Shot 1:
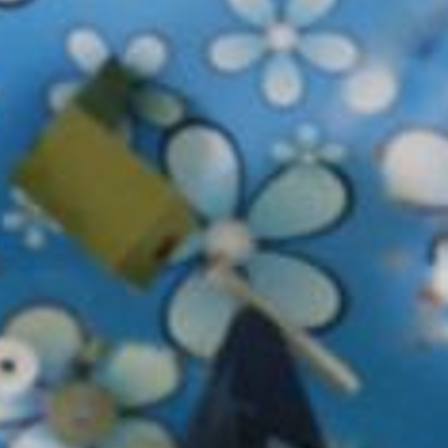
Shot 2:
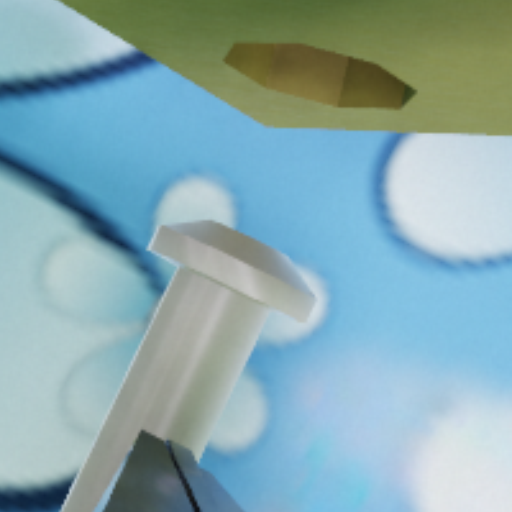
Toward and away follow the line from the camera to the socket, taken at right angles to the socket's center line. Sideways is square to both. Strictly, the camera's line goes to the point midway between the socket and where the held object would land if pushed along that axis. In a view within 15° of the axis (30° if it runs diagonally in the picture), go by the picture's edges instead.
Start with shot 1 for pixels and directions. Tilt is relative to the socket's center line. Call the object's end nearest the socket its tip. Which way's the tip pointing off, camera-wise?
Toward the camera.
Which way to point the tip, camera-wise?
Away from the camera.
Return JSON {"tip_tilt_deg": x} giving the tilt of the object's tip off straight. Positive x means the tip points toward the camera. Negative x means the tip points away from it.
{"tip_tilt_deg": 16}
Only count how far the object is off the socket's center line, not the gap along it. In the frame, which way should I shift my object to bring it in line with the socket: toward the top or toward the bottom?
bottom
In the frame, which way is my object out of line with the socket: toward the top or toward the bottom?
top
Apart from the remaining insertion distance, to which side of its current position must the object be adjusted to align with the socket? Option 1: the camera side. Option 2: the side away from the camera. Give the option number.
1
